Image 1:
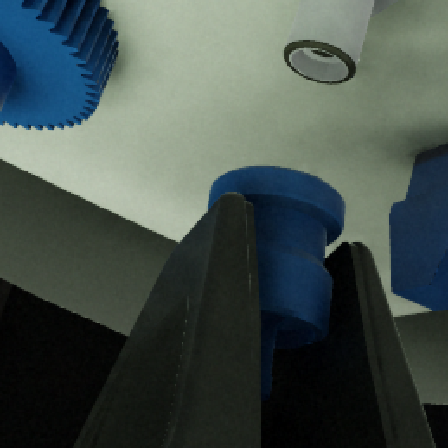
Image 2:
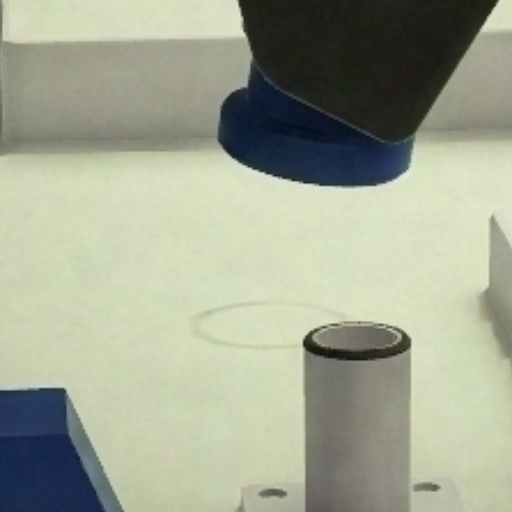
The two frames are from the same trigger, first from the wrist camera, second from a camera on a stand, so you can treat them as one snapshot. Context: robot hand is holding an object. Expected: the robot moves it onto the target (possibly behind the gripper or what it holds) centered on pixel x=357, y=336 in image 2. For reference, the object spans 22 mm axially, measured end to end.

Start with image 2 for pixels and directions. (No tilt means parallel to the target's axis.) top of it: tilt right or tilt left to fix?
left
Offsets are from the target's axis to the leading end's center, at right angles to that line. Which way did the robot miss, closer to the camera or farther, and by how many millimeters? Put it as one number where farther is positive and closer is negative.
-1.9 mm
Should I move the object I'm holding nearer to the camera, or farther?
I should move it farther.
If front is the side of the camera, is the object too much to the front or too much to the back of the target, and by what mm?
Too much to the front, 1.9 mm.
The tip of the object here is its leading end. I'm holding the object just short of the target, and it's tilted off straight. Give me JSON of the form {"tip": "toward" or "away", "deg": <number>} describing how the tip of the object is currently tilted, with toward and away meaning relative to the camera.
{"tip": "away", "deg": 4}
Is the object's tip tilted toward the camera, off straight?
No.
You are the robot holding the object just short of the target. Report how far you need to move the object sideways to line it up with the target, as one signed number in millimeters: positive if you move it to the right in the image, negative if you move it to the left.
+3.3 mm
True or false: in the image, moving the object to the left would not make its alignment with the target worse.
False
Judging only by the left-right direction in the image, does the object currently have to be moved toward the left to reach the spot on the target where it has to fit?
No
